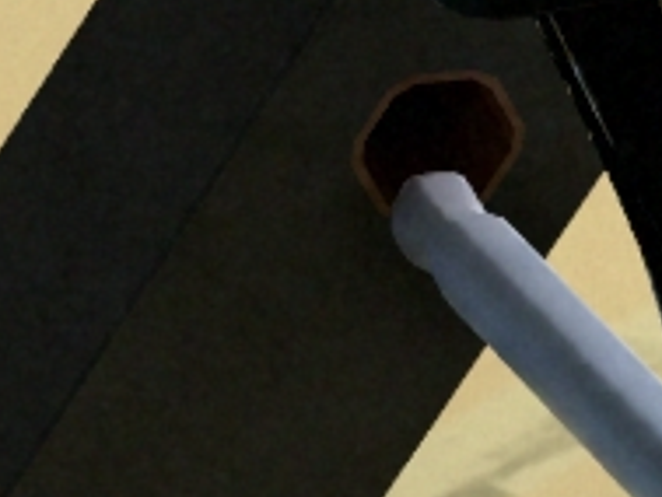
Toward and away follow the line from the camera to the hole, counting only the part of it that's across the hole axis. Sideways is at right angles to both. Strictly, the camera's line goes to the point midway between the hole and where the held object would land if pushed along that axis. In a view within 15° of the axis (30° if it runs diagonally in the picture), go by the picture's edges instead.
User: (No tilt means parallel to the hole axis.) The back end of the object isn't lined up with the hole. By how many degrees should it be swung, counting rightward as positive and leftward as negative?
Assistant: -9°

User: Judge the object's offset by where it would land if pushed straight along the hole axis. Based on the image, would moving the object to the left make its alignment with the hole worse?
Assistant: Yes

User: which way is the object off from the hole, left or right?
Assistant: left

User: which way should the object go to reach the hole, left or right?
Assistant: right

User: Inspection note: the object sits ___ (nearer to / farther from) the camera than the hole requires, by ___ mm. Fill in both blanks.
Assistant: Farther from, 2.2 mm

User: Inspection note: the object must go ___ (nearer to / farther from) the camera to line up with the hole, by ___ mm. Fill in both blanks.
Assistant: Nearer to, 2.2 mm

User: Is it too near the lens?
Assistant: No

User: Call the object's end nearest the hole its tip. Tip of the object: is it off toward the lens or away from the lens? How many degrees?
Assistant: Away from the lens, 7°
